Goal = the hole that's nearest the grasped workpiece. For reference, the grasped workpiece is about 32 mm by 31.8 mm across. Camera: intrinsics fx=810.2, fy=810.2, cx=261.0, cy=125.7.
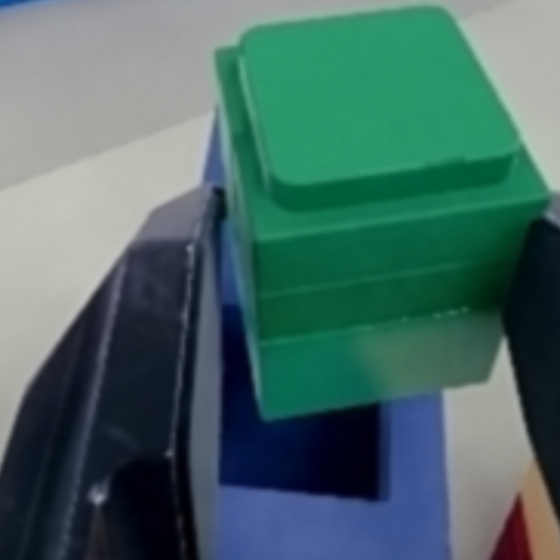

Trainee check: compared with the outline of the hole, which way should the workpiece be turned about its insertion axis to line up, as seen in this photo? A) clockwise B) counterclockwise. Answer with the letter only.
A
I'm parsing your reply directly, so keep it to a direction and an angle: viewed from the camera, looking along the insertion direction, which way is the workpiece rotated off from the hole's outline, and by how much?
counterclockwise 16°
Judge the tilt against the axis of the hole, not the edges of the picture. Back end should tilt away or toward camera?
toward
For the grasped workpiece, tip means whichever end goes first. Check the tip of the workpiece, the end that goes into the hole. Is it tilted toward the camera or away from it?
Toward the camera
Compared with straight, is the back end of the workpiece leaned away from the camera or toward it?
Away from the camera
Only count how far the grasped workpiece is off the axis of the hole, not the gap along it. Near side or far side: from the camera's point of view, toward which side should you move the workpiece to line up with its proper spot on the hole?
Near side
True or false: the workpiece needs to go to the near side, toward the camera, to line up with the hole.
True
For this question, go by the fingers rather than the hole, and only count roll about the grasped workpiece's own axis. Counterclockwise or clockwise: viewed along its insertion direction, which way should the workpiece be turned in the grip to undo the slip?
It should be turned clockwise in the grip.
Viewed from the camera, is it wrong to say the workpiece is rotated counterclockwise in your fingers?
No
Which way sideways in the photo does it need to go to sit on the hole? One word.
left
